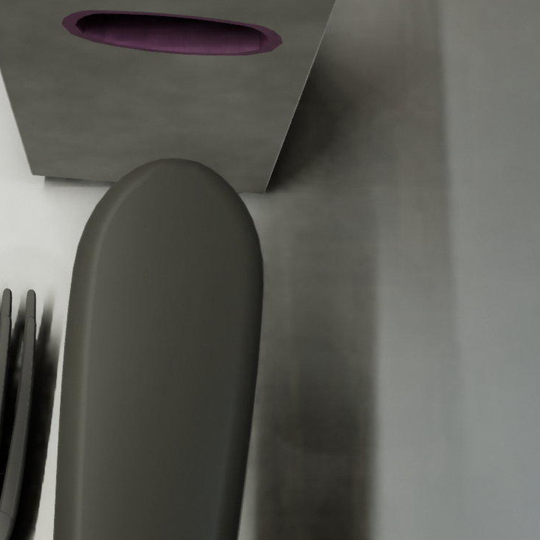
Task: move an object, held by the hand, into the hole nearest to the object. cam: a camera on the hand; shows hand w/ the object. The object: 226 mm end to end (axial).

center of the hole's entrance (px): [172, 34]
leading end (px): [180, 159]
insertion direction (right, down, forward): [0.07, -0.91, 0.40]
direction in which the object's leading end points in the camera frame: [0.09, -0.92, 0.39]
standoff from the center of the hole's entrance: 14.4 mm
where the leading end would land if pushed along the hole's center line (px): [189, 47]
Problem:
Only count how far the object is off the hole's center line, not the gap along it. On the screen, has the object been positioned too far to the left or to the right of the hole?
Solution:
It has been positioned too far to the right.
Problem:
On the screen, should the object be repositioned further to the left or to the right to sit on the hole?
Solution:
It should be repositioned further to the left.
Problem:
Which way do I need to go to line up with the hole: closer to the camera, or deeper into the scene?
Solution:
Closer to the camera.
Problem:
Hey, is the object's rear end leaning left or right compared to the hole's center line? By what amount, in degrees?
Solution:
left, 1 deg
